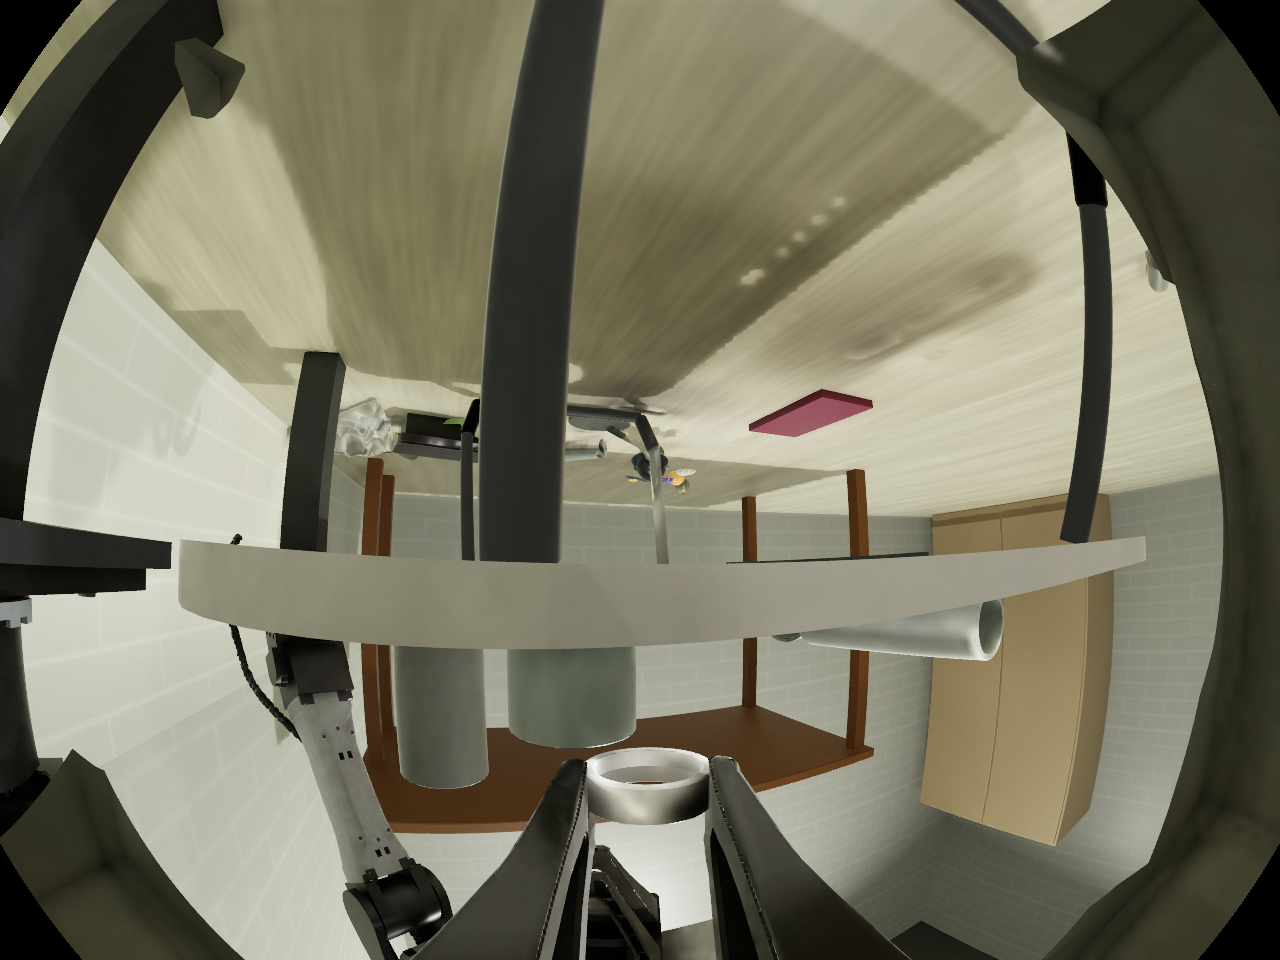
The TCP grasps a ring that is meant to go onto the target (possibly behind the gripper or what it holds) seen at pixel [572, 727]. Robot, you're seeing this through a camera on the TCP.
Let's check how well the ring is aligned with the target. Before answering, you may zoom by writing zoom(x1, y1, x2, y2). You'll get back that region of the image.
zoom(350, 450, 860, 960)
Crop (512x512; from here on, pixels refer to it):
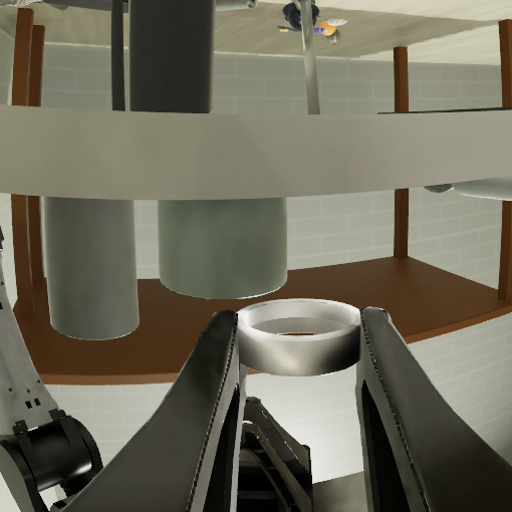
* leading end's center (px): [299, 316]
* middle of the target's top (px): [223, 278]
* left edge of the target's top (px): [159, 276]
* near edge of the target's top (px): [218, 300]
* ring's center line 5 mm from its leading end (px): [299, 338]
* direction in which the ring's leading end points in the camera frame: [-0.01, -0.97, 0.23]
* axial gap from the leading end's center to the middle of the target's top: 6.8 mm
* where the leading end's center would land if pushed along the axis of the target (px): [299, 285]

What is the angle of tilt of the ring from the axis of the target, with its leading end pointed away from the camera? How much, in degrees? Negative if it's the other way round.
3

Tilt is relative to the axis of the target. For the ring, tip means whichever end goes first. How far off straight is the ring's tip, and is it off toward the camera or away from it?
3°, away from the camera

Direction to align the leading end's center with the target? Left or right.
left

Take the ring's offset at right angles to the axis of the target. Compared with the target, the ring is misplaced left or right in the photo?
Right

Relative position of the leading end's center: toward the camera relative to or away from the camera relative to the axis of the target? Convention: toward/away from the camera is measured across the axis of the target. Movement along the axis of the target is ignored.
toward
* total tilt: 3°
